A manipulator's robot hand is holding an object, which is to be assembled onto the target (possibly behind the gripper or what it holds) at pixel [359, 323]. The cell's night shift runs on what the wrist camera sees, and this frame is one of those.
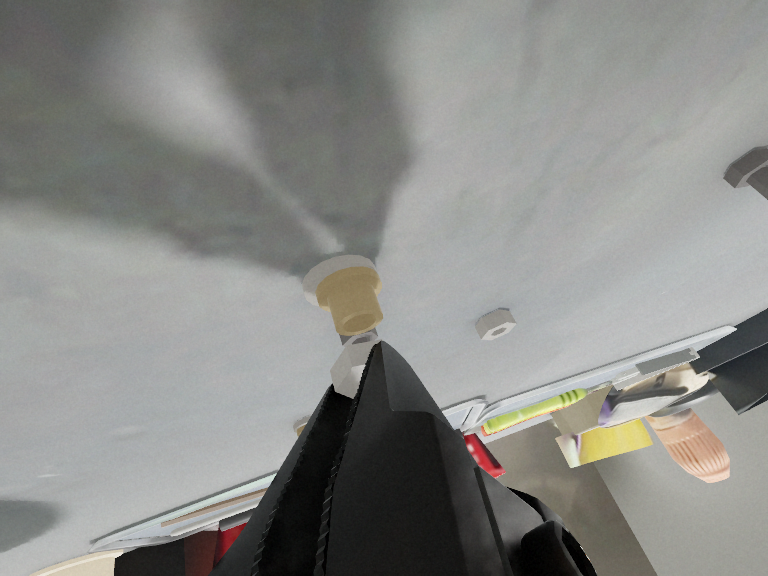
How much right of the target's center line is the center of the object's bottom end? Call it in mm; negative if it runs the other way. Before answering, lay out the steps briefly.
Leading end at (364, 363), target at (359, 323)
Gap along the axis ≈ 8.5 mm
Pushed straight on, it lands at (351, 324)
Its miss has a component of 8.0 px left
Scale that way ≈ 5.04 px/mm
Offset = 8.0 / 5.04 = 1.6 mm
Final answer: -1.6
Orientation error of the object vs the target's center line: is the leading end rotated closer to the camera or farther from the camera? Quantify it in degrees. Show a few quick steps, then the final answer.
If it were straight, the object would be seen about 70° from end-on
It's seen about 50° from end-on
Its tail end leans 70 - 50 = 20° closer to the camera, so its leading end points farther from the camera
Final answer: farther, 20 degrees
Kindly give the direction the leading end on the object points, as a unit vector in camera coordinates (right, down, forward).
[-0.27, -0.59, 0.76]
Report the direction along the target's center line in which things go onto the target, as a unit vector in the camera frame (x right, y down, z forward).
[-0.32, -0.81, 0.50]
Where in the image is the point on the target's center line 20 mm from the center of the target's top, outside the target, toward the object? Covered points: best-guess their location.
(392, 421)
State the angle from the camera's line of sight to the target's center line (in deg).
64 degrees
